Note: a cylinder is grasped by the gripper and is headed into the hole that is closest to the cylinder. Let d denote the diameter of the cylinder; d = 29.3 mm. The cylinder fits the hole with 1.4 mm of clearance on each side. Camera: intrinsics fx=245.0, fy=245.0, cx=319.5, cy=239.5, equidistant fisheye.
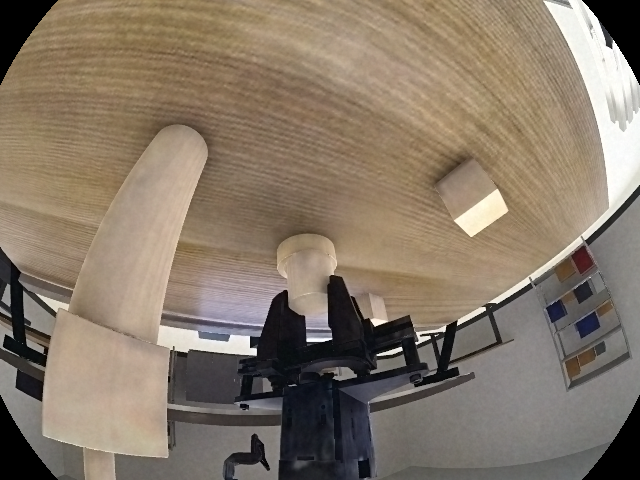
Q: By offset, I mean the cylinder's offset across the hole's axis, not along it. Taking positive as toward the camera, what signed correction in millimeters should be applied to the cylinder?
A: -11.1 mm
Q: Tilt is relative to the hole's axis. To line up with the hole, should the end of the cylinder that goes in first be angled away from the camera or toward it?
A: toward
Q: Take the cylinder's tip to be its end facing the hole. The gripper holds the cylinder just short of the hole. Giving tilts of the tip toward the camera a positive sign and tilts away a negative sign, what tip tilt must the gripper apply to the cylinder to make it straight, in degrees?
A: +6°
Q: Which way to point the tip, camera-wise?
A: Toward the camera.
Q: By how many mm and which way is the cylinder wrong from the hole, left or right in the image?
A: 1.6 mm right
